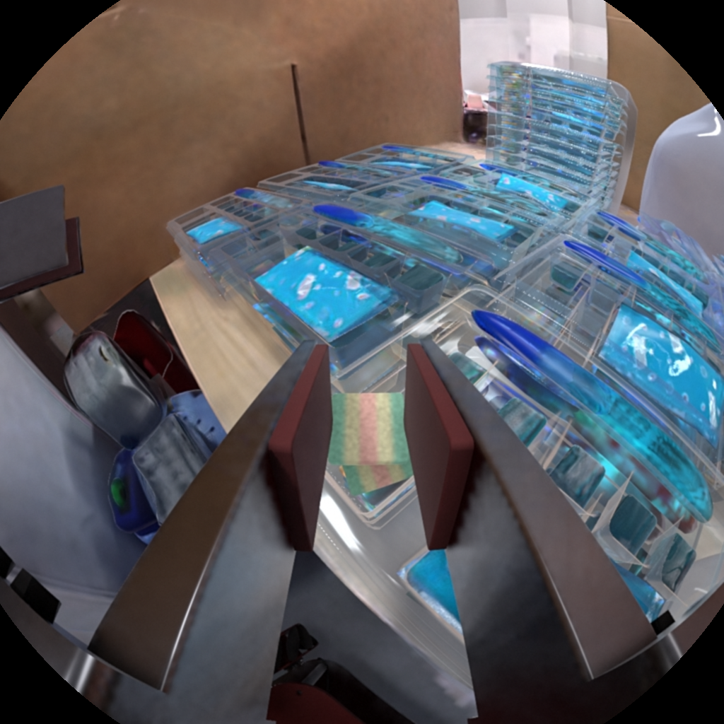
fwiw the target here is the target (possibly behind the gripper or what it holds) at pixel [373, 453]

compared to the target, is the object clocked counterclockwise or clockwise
clockwise
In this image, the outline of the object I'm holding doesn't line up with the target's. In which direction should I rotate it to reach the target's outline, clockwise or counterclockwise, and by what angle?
Counterclockwise, 17°.
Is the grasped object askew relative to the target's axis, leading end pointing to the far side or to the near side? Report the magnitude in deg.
0°
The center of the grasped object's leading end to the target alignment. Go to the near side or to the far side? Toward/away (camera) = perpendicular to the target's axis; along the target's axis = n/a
near side
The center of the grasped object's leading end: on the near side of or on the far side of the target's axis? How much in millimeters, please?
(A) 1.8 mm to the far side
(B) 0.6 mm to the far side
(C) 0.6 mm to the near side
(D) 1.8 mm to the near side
A
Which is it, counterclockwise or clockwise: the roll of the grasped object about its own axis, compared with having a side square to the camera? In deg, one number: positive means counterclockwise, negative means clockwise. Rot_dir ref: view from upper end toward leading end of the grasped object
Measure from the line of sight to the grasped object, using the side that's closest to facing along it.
2
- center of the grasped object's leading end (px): (368, 429)
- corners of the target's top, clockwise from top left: (332, 434), (393, 414), (418, 472), (351, 495)
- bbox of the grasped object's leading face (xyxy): [328, 397, 408, 465]
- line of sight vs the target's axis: 23°
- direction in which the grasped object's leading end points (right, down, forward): [0.01, 0.66, 0.75]
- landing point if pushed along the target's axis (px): (371, 448)
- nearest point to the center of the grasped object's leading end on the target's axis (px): (370, 435)
